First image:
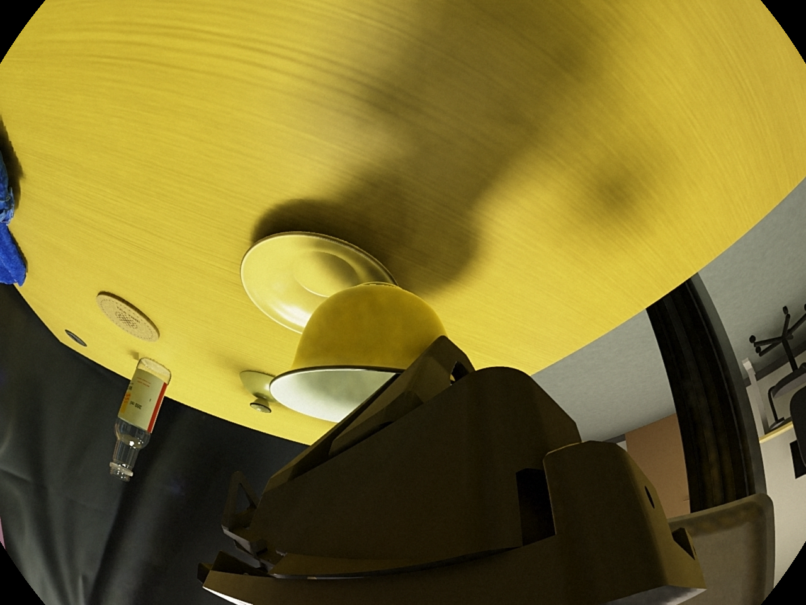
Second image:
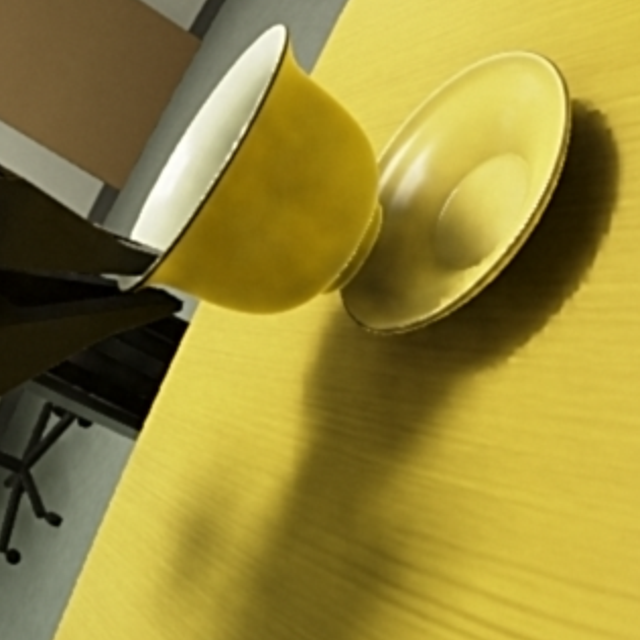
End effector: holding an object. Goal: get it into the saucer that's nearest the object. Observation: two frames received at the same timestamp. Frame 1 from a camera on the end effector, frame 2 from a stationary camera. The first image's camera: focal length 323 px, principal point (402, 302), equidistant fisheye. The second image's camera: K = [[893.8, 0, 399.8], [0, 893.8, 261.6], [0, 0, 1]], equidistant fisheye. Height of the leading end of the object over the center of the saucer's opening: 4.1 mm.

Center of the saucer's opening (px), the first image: (317, 298)
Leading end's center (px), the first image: (378, 300)
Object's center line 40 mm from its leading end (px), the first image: (374, 373)
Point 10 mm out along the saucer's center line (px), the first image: (313, 312)
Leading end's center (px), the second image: (350, 248)
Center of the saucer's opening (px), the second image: (441, 183)
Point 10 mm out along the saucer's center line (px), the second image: (416, 165)
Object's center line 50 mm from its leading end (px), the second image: (212, 166)
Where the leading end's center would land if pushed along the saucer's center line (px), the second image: (360, 254)
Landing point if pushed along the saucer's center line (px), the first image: (379, 294)
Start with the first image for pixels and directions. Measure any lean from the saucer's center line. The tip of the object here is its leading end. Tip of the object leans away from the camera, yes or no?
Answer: No
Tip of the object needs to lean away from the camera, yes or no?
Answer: Yes
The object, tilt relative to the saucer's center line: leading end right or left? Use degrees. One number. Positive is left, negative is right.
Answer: 6
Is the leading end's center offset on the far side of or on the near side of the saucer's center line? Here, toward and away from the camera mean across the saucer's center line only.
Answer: Near side
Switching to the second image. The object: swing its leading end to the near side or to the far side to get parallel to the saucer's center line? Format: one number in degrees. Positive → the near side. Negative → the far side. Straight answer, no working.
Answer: -6
